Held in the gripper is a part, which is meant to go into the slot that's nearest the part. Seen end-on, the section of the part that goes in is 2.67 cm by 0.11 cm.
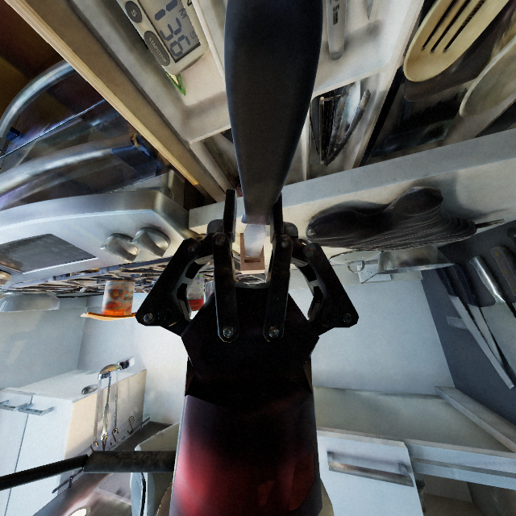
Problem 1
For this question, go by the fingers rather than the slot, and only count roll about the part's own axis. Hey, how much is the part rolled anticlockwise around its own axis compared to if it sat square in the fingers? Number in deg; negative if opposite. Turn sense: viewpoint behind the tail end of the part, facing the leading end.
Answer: -2
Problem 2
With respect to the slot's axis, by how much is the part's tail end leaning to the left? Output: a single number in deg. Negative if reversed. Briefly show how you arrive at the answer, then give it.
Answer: Leading end at (252, 257)
50 mm back along its center line: (252, 250)
If it were straight, that would be at (252, 249)
The difference has a component of 0.3 px to the right
At about 0.61 px/mm, that's 0.3 / 0.61 = 0.5 mm
Its tail end leans asin(0.5 / 50) = 1° that way, so its leading end points to the left
Final answer: -1
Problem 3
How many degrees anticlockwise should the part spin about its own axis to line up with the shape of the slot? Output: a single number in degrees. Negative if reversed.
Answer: 5
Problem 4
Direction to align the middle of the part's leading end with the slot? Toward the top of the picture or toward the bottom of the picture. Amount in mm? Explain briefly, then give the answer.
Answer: Leading end at (252, 257), slot at (252, 260)
Gap along the axis ≈ 6.5 mm
Pushed straight in, it lands at (252, 258)
Its miss has a component of 2.7 px toward the top of the picture
Scale that way ≈ 0.49 px/mm
Offset = 2.7 / 0.49 = 5.5 mm
Final answer: 5.5 mm down
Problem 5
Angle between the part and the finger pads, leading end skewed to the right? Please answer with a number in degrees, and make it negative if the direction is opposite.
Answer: 1
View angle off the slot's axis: 14°
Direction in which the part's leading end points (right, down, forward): [-0.05, 0.24, 0.97]
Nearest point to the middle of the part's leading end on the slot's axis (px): (252, 260)
